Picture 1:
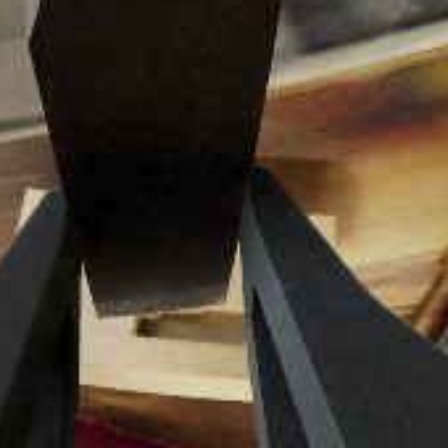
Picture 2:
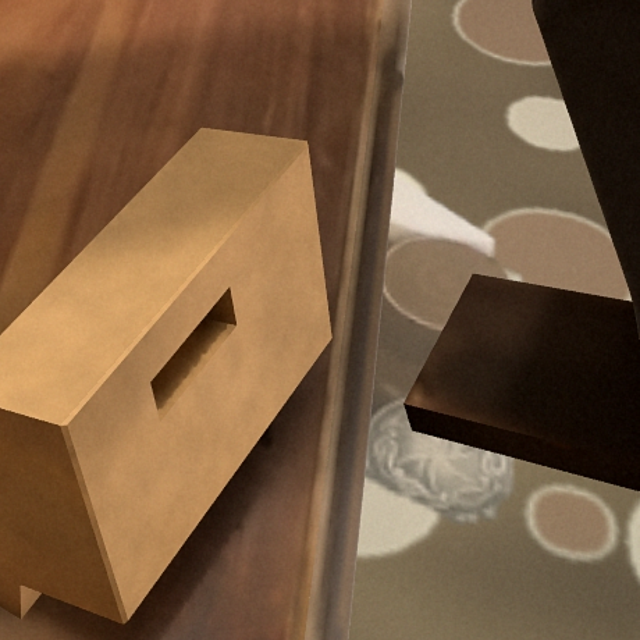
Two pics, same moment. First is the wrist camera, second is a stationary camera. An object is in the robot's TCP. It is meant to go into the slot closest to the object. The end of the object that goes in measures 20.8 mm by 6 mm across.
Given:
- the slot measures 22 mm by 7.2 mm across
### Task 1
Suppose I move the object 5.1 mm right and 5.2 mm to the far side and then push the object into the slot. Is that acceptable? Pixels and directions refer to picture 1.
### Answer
Not yet. Turn the object 15 degrees clockwise, as seen from its tail end. Then make that move, and push it straight in.
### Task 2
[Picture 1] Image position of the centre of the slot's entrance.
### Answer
(189, 324)
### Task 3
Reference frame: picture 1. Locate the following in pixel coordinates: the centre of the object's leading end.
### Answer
(159, 296)
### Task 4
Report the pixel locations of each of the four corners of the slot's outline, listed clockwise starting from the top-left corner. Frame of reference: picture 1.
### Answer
(136, 303), (246, 312), (243, 345), (131, 335)
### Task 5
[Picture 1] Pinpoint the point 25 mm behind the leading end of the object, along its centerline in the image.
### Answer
(158, 239)
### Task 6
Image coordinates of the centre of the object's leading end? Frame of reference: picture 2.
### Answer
(440, 350)
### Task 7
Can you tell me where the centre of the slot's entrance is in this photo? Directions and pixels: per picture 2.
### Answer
(195, 352)
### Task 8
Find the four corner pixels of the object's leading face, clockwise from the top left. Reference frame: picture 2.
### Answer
(468, 272), (474, 302), (411, 430), (403, 403)
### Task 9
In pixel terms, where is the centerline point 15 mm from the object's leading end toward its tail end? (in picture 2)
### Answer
(561, 377)
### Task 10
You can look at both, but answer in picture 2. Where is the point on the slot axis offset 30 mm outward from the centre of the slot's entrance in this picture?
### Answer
(397, 400)
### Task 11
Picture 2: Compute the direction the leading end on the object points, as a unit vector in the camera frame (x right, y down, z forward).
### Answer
[-0.80, -0.23, 0.55]
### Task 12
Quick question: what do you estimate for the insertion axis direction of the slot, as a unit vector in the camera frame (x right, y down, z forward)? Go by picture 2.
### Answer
[-0.82, -0.22, 0.53]
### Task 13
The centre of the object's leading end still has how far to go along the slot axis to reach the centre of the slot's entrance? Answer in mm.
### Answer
34.2 mm
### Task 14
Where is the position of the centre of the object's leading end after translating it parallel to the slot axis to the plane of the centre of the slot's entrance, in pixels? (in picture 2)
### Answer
(203, 301)
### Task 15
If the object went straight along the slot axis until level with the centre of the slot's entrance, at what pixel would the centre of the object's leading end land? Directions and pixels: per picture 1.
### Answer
(164, 350)
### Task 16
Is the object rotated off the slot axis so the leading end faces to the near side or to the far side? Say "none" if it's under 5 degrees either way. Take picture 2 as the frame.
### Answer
none
